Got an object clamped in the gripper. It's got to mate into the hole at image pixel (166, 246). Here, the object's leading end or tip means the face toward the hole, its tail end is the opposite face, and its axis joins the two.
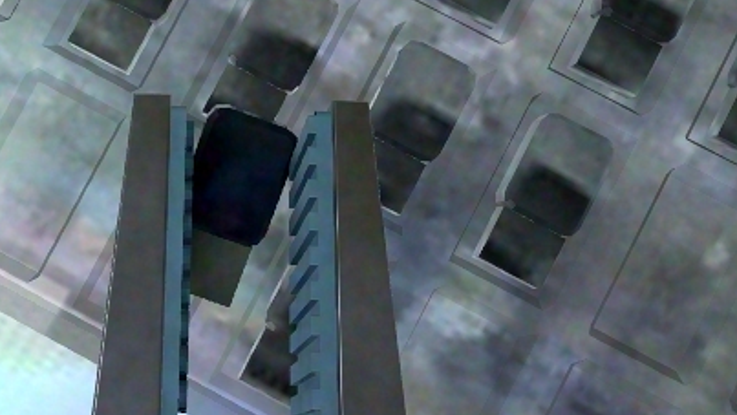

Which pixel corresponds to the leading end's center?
(224, 200)

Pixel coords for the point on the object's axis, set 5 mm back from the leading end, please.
(225, 206)

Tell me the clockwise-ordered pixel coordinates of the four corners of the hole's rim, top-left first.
(164, 135), (261, 186), (169, 360), (71, 307)

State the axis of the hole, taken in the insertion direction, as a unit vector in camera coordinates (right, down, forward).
[0.02, 0.08, 1.00]

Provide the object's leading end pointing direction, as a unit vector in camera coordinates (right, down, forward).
[-0.01, -0.15, 0.99]

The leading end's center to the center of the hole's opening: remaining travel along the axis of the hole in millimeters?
Unclear when looking along the axis: about 4 to 22 mm. A look from the side would help.

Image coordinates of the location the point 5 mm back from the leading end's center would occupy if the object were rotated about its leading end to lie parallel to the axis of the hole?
(224, 199)

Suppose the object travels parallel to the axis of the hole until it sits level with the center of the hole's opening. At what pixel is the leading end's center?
(224, 202)

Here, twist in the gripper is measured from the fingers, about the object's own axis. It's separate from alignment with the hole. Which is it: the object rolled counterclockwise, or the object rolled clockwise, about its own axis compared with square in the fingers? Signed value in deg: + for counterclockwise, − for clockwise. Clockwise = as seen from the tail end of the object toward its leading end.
-18

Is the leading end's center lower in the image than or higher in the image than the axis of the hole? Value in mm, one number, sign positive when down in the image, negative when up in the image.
-8

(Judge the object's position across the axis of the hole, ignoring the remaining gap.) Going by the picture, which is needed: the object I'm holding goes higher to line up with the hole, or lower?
lower

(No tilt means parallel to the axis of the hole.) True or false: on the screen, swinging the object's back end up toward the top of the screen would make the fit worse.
False

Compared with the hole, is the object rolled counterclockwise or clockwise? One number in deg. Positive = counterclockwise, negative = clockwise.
8

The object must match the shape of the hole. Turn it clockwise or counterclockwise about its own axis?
Clockwise

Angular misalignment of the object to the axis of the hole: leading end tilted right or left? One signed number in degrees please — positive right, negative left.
-2

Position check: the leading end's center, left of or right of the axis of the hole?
Right

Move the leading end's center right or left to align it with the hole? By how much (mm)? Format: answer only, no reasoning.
10 mm left

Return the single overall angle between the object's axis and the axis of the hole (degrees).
13
